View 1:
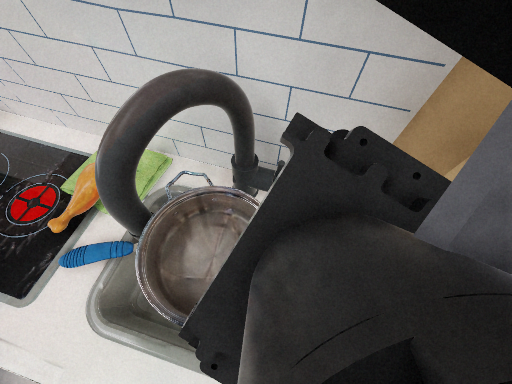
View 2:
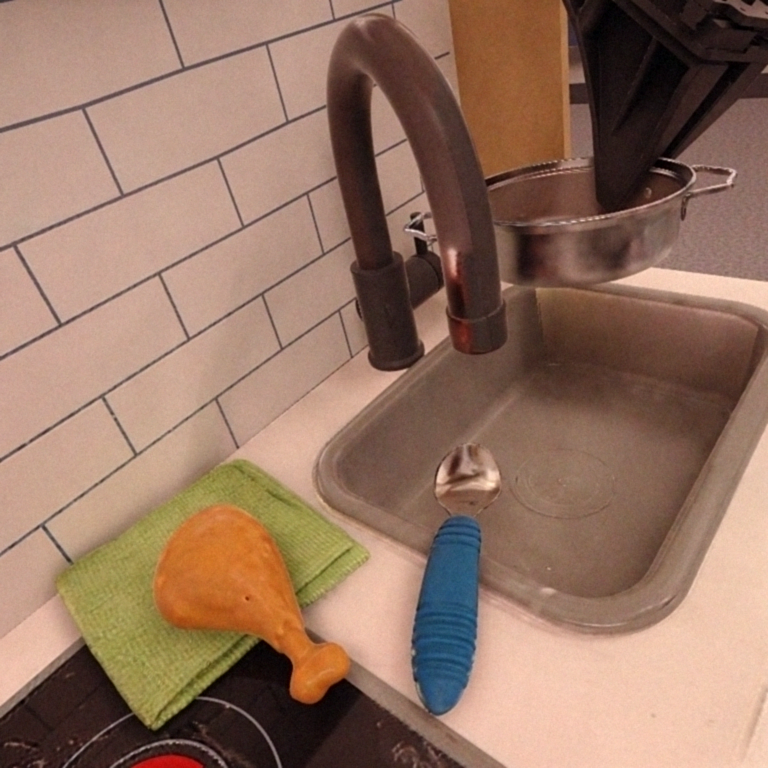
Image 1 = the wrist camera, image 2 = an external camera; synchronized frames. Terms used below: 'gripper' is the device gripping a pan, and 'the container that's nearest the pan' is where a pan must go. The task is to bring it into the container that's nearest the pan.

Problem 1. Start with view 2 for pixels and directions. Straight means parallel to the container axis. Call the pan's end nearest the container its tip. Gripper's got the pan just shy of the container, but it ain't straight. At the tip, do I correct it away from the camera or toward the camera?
Away
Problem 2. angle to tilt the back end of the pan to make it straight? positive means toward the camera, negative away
+5°
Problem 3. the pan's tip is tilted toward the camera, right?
yes
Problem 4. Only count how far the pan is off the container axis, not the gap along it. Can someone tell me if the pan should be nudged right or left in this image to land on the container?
It should be nudged left.
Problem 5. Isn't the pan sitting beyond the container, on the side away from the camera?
Yes
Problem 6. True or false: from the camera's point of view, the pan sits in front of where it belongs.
False
